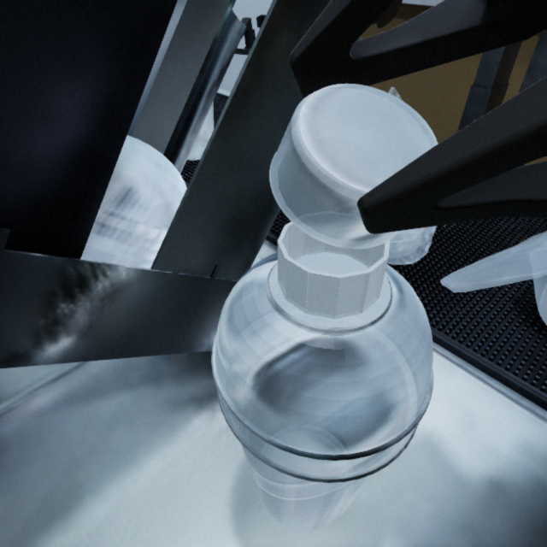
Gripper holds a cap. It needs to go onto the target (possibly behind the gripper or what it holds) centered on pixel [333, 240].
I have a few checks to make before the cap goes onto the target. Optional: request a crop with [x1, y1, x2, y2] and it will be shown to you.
[230, 20, 490, 280]
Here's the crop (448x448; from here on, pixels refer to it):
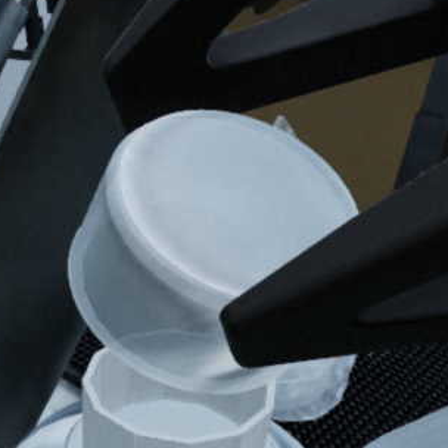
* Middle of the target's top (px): x=178, y=379
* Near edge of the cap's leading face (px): x=167, y=386
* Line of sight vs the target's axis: 54°
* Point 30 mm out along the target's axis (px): x=195, y=227
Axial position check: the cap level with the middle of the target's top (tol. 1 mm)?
No
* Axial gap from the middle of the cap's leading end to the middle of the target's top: 20 mm
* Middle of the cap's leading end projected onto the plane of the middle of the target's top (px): x=180, y=380
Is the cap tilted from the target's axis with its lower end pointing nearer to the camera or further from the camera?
Further
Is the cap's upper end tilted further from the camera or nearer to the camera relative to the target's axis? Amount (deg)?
20° nearer
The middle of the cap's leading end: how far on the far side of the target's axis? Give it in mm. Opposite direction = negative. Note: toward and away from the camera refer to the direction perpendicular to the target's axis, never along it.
0
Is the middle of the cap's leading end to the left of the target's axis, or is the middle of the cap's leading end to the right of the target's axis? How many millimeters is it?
0 mm
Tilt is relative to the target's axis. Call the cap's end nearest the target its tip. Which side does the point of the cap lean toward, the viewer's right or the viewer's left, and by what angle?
The viewer's left, 16°
